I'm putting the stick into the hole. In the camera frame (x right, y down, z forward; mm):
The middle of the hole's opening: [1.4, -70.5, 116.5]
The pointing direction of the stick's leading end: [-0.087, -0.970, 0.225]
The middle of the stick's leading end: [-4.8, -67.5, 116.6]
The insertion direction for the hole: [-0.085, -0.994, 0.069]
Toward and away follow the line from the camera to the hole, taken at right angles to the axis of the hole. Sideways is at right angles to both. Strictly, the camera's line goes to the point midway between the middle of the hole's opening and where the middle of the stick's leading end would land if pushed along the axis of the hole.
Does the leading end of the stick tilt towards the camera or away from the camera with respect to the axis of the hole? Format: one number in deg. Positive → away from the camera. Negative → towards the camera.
9
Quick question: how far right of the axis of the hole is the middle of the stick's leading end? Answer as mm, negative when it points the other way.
-6.4
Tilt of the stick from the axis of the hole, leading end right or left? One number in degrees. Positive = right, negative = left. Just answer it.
-1
